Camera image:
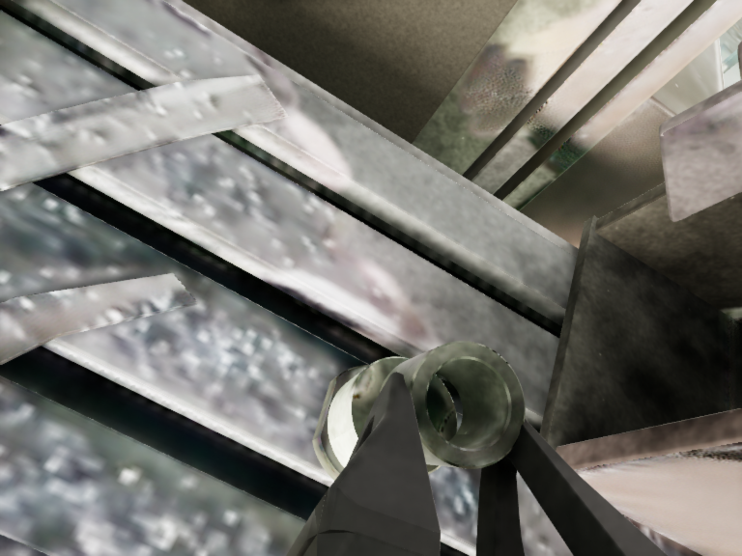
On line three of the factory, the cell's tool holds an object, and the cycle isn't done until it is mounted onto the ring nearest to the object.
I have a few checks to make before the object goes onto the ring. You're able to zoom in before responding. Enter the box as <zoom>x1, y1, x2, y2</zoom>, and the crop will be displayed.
<zoom>270, 280, 520, 530</zoom>
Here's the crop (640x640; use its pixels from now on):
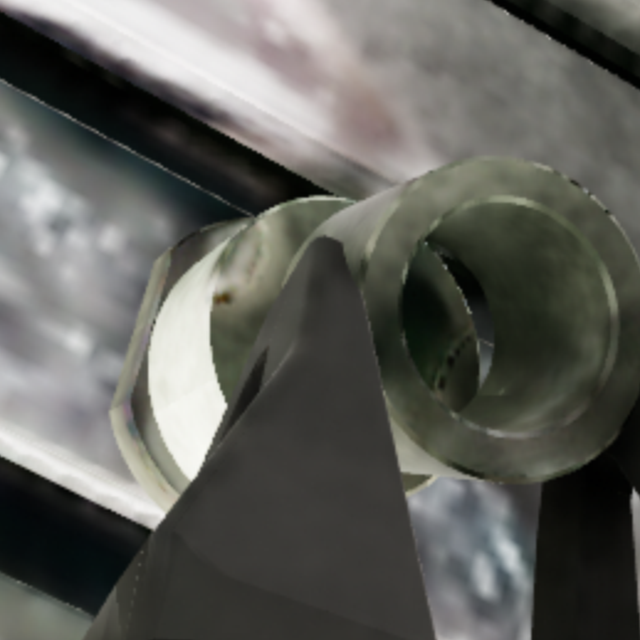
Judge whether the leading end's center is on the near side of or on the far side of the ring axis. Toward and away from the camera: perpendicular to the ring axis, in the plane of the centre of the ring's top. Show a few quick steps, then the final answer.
Leading end at (404, 331), ring at (349, 343)
Gap along the axis ≈ 6.9 mm
Pushed straight on, it lands at (378, 344)
Its miss has a component of 25.0 px to the far side
Scale that way ≈ 6.53 px/mm
Offset = 25.0 / 6.53 = 3.8 mm
=> far side
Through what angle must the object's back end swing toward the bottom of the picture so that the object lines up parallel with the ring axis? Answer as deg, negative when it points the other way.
-6
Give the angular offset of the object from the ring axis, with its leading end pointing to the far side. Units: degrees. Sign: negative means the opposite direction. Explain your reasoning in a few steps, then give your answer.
If it were straight, the object would be seen about 34° from end-on
It's seen about 20° from end-on
Its back end leans 34 - 20 = 14° to the near side, so its leading end points to the far side
=> +14
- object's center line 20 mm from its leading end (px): (464, 321)
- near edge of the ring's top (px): (223, 410)
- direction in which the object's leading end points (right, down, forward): [-0.25, 0.27, 0.93]
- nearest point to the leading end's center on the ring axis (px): (374, 329)
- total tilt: 16°
